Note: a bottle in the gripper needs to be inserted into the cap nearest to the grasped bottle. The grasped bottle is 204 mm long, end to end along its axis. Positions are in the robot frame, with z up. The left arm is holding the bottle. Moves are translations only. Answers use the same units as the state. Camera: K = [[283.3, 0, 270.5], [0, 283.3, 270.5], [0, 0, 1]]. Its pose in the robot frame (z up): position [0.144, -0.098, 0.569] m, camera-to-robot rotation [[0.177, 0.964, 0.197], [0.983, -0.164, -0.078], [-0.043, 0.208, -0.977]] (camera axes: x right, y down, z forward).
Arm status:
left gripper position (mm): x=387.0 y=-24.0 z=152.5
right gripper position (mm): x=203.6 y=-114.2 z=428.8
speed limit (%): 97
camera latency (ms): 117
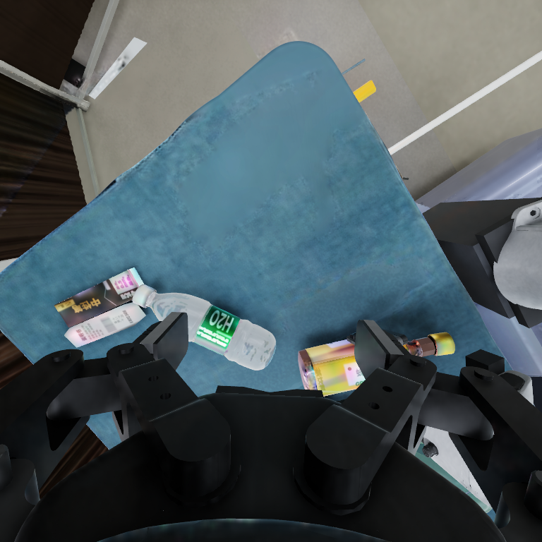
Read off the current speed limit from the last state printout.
97%

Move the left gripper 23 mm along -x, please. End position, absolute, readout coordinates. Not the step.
x=364.0 y=-24.0 z=152.5
